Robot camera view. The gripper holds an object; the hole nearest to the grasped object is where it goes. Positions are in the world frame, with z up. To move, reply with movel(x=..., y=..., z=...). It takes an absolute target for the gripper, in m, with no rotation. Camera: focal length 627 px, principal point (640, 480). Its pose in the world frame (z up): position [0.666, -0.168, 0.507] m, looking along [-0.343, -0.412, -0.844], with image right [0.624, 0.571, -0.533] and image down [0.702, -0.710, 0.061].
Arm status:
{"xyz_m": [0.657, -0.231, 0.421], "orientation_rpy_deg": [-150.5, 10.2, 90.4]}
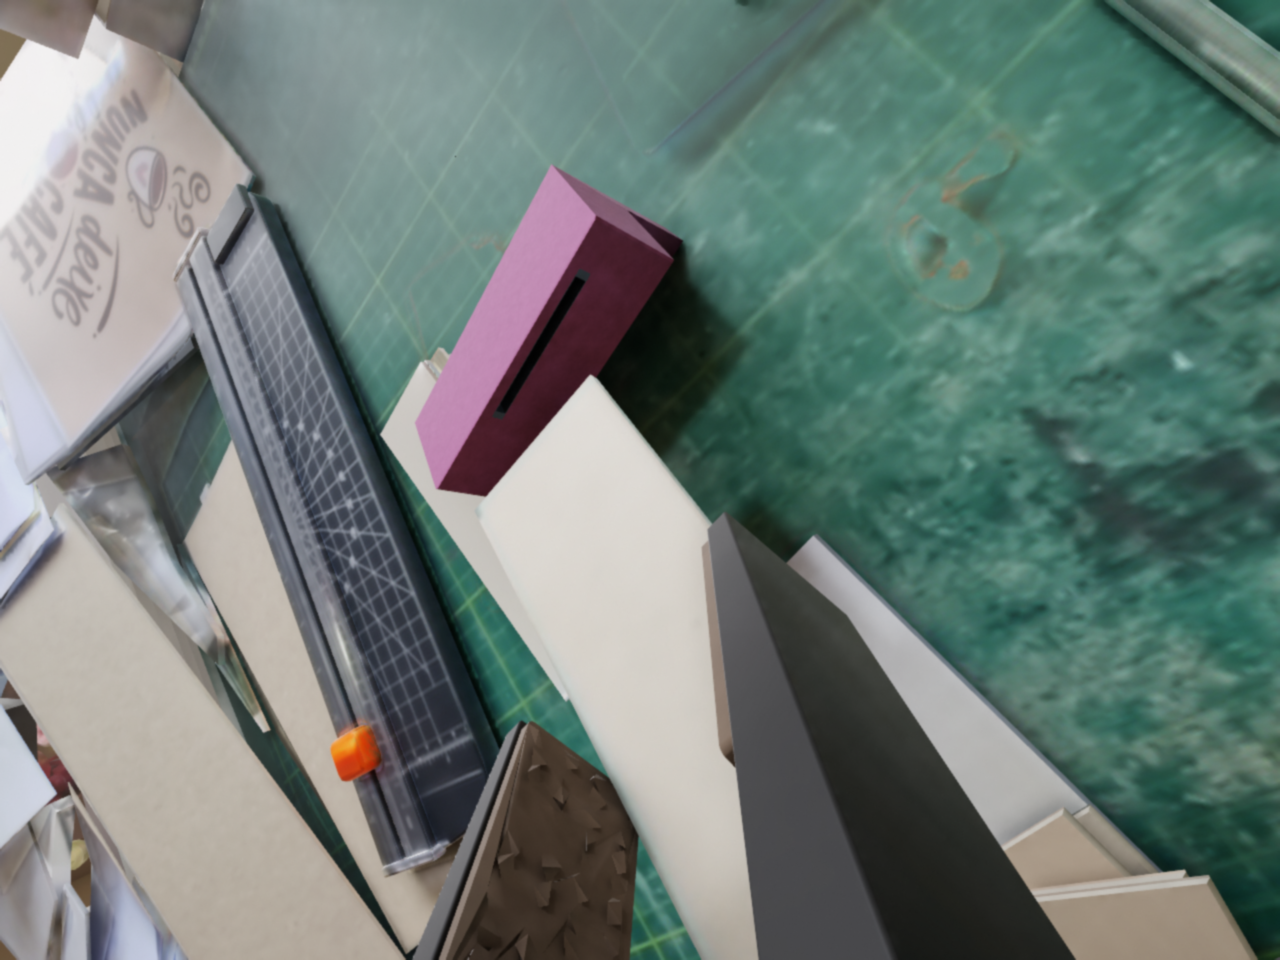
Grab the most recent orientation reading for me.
[-150.5, 10.2, 90.4]
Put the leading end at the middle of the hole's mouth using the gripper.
movel(x=0.630, y=-0.223, z=0.402)
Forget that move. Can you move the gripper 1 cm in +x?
movel(x=0.667, y=-0.231, z=0.421)
